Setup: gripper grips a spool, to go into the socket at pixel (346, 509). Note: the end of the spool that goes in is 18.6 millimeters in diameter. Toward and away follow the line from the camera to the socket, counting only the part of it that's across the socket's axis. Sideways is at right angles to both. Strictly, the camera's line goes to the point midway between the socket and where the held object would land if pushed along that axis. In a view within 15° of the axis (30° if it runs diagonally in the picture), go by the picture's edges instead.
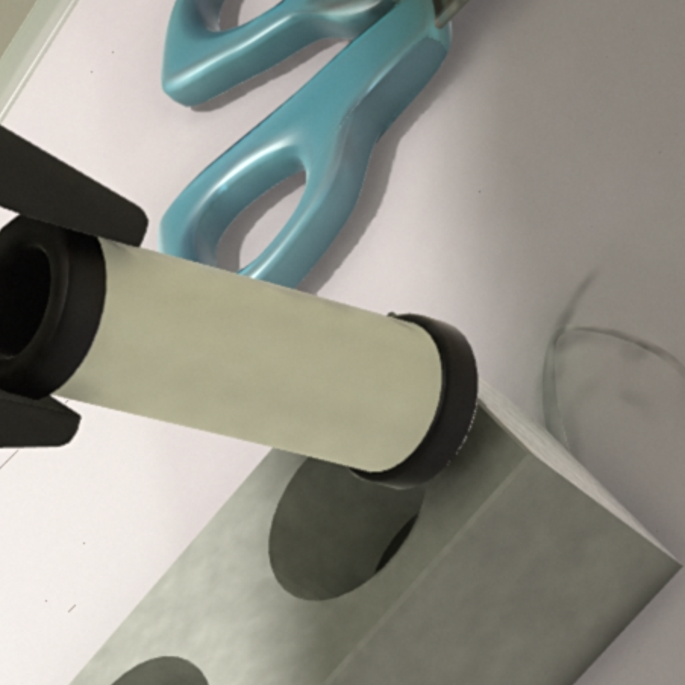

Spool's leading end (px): (420, 406)
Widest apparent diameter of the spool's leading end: 173 px
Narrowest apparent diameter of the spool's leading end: 112 px
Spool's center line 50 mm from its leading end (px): (51, 295)
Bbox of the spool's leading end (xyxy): [361, 322, 482, 489]
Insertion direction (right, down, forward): [0.72, 0.39, 0.57]
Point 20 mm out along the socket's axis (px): (228, 428)
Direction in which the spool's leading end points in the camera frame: [0.83, 0.16, 0.54]
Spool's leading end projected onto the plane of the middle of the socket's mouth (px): (450, 428)
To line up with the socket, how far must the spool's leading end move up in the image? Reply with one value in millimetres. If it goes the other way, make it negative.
-14
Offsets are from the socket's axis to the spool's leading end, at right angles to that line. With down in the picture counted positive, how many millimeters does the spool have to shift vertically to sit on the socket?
14 mm
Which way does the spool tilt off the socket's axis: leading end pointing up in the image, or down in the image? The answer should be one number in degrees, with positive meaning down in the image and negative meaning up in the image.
-15
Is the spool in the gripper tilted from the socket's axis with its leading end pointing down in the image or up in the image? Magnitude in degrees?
Up, 15°
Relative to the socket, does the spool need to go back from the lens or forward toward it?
Back from the lens, 6 mm.
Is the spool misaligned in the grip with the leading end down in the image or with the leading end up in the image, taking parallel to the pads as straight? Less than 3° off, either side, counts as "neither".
neither
